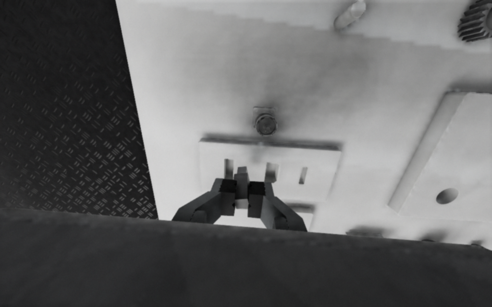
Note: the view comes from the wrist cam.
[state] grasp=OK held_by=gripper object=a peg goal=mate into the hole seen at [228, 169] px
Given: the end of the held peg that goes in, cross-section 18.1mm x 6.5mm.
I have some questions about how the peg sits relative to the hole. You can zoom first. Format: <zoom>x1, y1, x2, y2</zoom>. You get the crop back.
<zoom>200, 120, 300, 220</zoom>
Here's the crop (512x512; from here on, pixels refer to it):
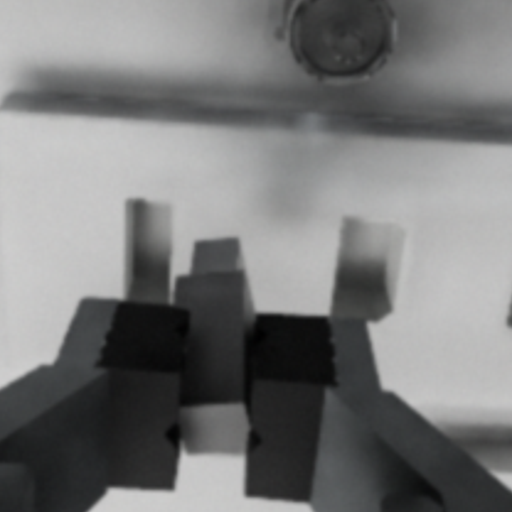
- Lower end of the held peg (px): x=227, y=284
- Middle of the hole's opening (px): x=147, y=255
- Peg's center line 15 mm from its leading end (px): x=220, y=362
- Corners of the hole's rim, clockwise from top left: x=125, y=198, x=173, y=201, x=169, y=309, x=123, y=306
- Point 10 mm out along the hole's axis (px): x=139, y=286
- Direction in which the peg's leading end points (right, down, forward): [0.05, -0.59, 0.81]
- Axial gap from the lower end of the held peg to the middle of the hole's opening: 14.9 mm
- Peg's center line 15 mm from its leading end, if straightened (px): x=223, y=342
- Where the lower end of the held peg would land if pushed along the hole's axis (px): x=230, y=238
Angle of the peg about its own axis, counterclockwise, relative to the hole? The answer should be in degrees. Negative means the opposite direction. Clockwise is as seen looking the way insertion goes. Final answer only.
13
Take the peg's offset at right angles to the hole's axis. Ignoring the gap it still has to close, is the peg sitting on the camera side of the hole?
Yes
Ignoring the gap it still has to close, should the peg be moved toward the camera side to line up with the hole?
No
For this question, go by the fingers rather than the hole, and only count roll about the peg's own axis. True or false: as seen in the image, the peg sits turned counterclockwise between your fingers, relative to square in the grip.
True
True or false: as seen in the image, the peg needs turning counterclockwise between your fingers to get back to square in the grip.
False
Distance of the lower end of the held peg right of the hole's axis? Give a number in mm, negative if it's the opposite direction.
13.2
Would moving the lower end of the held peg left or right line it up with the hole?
Left
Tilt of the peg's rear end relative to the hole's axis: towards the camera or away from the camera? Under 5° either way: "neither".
Away
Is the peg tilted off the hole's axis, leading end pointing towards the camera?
Yes
